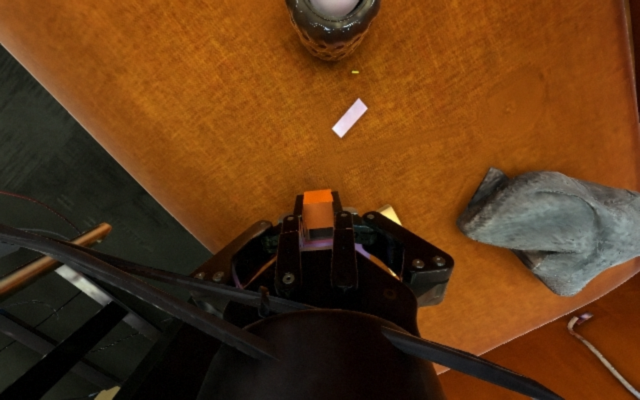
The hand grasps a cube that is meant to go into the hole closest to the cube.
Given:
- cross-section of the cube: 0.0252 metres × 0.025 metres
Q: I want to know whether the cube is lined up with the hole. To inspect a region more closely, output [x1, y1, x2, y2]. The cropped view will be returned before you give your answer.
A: [240, 150, 340, 250]
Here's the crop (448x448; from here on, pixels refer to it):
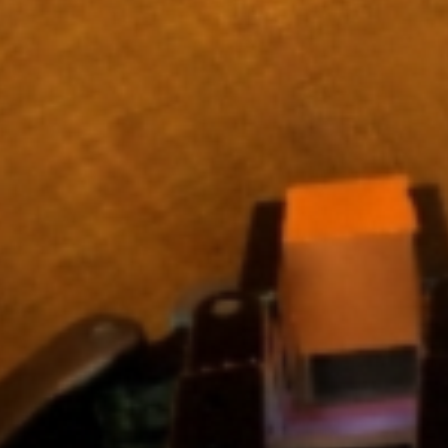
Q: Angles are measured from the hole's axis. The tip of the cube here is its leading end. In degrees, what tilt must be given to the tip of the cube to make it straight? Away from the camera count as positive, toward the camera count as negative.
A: -5.5°
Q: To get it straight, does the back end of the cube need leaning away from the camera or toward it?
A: Away from the camera
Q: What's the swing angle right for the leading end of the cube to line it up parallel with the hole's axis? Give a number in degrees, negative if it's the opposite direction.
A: -0.4
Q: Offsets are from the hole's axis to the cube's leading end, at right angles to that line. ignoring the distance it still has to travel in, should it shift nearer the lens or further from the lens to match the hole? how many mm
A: further from the lens, 4 mm
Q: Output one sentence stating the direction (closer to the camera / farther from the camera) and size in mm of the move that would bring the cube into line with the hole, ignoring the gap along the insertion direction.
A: Move it 4 mm farther from the camera.
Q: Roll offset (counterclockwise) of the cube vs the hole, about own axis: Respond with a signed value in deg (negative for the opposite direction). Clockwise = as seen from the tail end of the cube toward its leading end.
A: -0.9
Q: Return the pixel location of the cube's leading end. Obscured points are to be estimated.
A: (361, 315)
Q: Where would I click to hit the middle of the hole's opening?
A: (368, 361)
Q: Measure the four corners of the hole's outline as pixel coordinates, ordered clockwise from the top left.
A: (305, 337), (426, 325), (441, 389), (303, 403)
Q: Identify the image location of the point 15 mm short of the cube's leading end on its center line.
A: (353, 252)
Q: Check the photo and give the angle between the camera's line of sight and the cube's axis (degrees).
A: 57.9
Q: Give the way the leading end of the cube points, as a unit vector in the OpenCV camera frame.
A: [0.10, 0.89, 0.44]
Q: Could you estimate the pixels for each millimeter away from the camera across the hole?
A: 2.3
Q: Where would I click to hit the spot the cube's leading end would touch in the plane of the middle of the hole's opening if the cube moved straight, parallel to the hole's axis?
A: (366, 371)
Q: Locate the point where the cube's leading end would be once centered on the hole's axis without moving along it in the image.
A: (363, 306)
